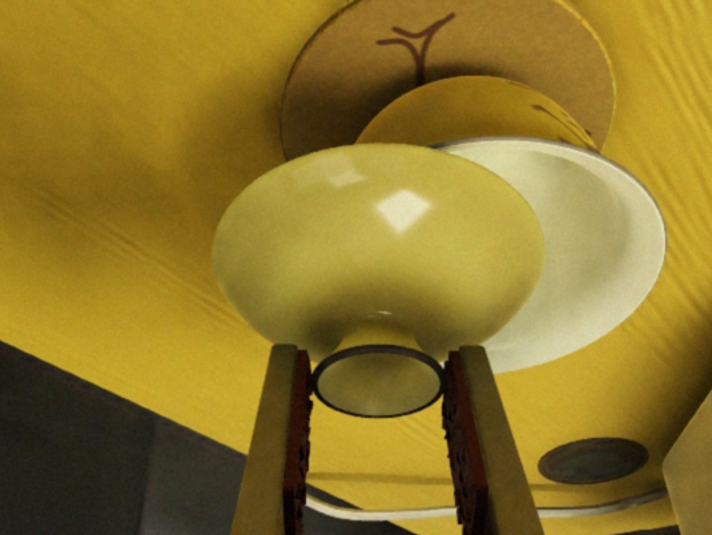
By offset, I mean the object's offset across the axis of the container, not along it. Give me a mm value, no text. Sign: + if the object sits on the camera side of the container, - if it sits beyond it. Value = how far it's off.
16
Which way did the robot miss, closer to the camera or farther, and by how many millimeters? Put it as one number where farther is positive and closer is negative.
-16 mm
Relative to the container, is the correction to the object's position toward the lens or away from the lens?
Away from the lens
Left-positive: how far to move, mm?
-23 mm
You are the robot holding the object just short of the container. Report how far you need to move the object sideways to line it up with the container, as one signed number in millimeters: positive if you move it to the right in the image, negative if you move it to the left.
+23 mm
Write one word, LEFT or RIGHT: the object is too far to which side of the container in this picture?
LEFT
